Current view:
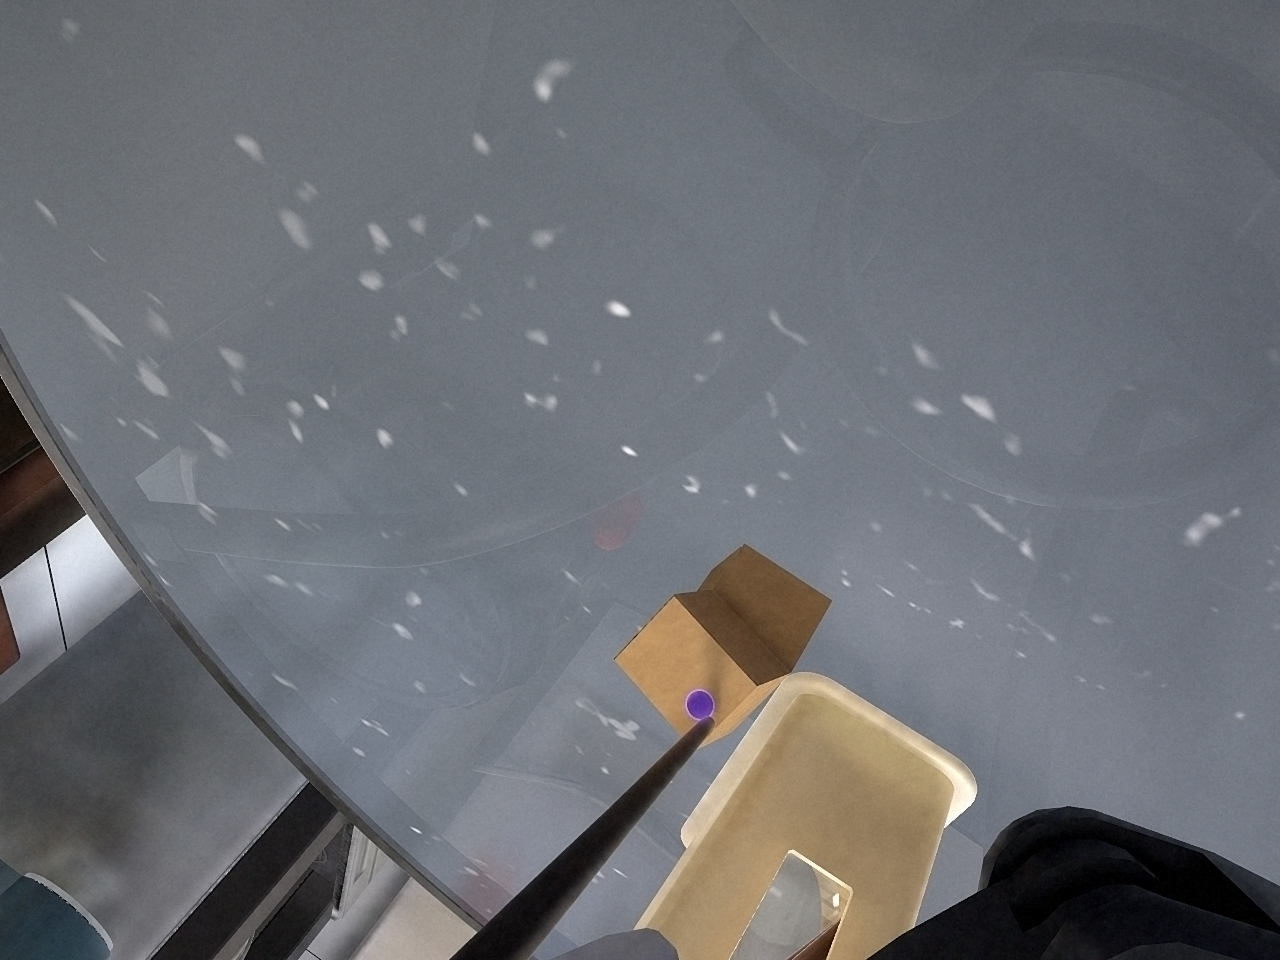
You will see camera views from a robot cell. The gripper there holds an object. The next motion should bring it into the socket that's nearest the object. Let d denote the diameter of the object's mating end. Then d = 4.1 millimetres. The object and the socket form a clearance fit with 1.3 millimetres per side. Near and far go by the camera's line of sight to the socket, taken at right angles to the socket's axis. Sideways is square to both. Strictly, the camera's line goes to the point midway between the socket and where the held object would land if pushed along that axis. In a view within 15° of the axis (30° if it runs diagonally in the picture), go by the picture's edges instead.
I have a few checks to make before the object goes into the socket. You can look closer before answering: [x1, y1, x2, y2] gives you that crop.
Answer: [670, 680, 770, 780]
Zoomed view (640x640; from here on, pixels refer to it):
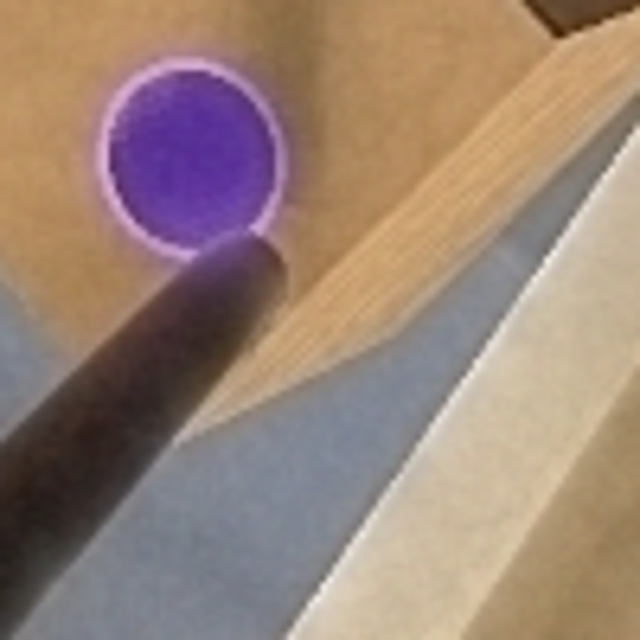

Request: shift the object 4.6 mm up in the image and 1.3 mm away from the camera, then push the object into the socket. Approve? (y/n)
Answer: No. Swing the object's tail end 7° up in the image and 4° away from the camera, pivoting on its leading end. Then make that move, and guide it straight in.
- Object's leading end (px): [245, 272]
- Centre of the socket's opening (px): [191, 159]
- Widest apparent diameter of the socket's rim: 181 px
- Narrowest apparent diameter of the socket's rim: 164 px
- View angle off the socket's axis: 21°
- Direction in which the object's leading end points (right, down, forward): [0.28, -0.03, 0.96]
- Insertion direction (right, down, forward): [0.39, 0.05, 0.92]
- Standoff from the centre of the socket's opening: 2.7 mm
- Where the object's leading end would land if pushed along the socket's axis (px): [269, 262]
